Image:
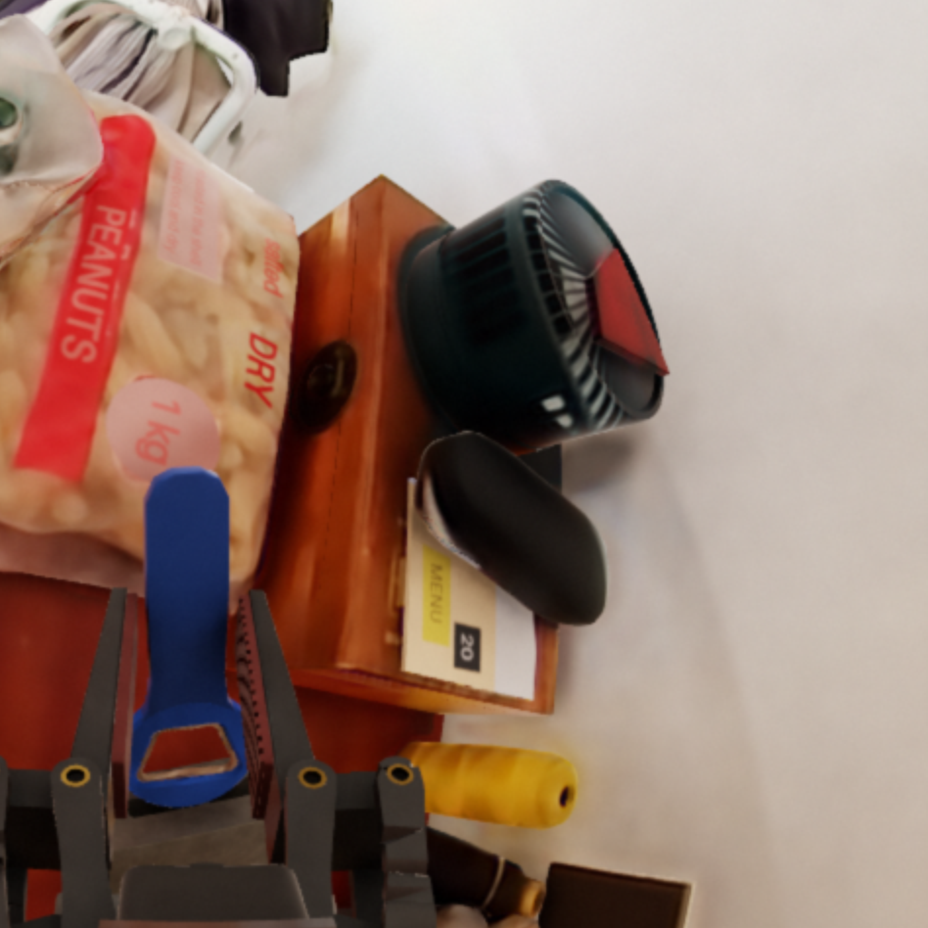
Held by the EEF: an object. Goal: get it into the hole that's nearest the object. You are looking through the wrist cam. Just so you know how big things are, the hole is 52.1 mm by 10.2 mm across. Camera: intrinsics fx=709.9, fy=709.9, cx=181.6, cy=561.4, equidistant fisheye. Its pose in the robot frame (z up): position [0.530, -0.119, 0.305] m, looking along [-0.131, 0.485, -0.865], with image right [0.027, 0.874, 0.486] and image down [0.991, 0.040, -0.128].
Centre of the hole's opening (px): [193, 796]
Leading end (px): [186, 802]
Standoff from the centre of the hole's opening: 7 mm
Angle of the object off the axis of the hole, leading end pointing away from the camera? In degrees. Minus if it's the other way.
0.9
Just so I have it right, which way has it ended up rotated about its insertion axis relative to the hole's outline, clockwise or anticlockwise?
Clockwise
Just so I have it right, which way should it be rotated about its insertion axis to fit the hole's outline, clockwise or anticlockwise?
Anticlockwise
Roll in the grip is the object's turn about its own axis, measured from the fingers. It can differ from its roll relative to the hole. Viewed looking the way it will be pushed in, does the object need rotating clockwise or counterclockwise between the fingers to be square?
clockwise
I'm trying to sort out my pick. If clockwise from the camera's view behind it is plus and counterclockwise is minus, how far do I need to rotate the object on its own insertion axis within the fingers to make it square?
10.1°
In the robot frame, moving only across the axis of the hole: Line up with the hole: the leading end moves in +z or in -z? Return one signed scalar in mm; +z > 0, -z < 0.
-6
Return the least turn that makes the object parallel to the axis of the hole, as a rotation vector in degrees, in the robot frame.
[0, 0, -1]
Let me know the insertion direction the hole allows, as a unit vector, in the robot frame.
[0.85, 0.23, -0.47]
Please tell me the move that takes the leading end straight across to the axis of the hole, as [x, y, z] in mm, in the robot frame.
[-5.1, 6.7, -6.0]
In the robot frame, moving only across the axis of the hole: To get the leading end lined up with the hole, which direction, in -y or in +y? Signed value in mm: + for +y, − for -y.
7
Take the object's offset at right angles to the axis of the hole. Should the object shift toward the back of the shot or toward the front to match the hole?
Toward the back
